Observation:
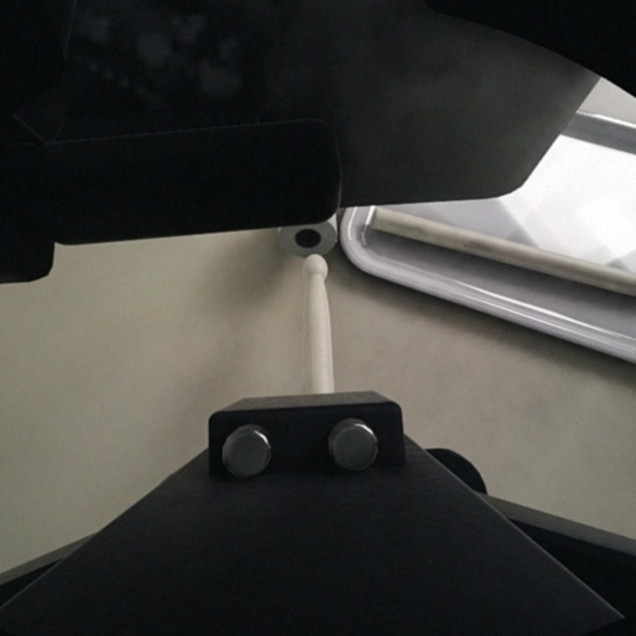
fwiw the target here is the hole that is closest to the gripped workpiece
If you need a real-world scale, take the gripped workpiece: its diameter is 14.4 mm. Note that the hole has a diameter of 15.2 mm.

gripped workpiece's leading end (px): x=314, y=256
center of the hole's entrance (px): x=307, y=238
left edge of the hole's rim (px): x=295, y=239
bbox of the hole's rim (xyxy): [295, 229, 320, 247]
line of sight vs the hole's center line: 45°
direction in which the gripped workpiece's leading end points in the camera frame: [-0.03, -0.86, 0.50]
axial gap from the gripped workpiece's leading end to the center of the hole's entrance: 14 mm
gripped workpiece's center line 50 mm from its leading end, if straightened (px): x=317, y=331
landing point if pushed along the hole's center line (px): x=313, y=238
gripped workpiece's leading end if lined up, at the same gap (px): x=308, y=256

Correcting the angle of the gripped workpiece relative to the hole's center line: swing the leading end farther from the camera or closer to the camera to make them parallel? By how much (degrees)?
0°
